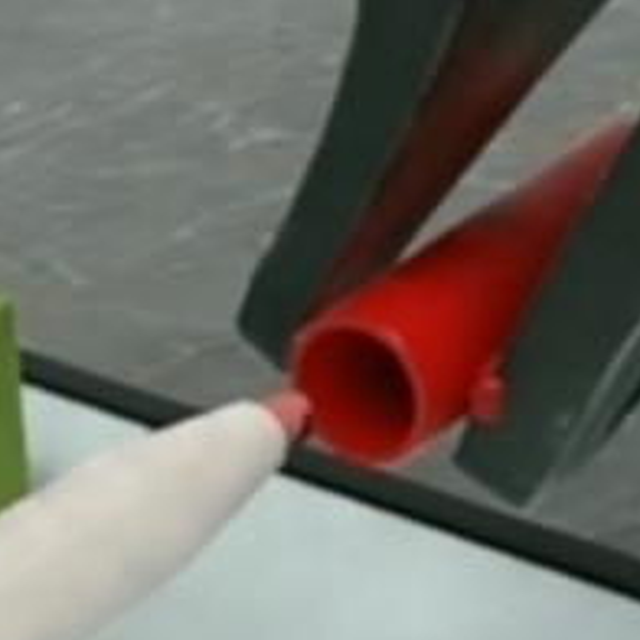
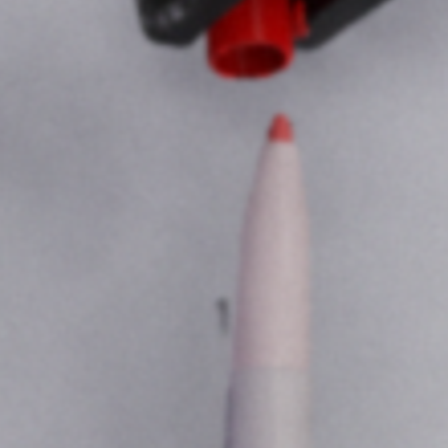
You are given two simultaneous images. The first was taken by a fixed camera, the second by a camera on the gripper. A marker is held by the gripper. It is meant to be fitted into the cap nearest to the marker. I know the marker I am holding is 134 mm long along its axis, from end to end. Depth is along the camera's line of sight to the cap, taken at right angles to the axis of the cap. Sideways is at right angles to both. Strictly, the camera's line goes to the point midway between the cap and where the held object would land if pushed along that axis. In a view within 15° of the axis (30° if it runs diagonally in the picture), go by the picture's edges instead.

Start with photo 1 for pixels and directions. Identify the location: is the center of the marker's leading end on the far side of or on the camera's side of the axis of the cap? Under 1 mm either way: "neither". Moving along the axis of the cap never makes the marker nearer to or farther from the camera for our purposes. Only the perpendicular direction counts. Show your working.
Photo 1: leading end at (305, 404), cap at (356, 391)
Photo 2: leading end at (281, 115), cap at (250, 60)
Let g be the gap along the axis, d the offset away from photo 1's camera, and s the offset downward in photo 1
s ≈ -1.1 mm
In photo 1 it looks 2.9 mm out along the axis: 0.65 g + 0.76 d = 2.9
In photo 2 it looks 3.1 mm across the axis (right is positive): -0.79 d + 0.61 s = 3.1
Solving: g = 10.0 mm, d = -4.8 mm
Answer: Camera's side
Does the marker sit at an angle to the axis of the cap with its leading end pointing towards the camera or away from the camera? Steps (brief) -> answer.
Leading end at (305, 404)
20 mm back along its center line: (79, 558)
If it were straight, that would be at (106, 543)
The difference has a component of 32.5 px away from the camera
At about 12.68 px/mm, that's 32.5 / 12.68 = 2.6 mm
Its rear end leans asin(2.6 / 20) = 7° that way, so its leading end points towards the camera
Answer: Towards
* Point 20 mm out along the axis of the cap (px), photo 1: (175, 519)
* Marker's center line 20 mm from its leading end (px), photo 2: (274, 269)
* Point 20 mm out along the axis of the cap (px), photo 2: (261, 200)
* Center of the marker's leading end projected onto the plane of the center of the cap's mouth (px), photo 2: (275, 44)
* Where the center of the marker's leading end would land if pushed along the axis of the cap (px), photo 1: (394, 343)
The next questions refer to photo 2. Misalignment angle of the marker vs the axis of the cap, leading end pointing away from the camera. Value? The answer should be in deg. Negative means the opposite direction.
-4
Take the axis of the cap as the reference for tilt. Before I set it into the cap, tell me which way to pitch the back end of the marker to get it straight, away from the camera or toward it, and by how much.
Toward the camera by 4°
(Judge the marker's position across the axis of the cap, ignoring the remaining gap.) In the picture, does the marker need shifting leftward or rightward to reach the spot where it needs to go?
It needs shifting leftward.
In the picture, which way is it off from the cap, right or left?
right
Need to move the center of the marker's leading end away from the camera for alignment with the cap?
Yes
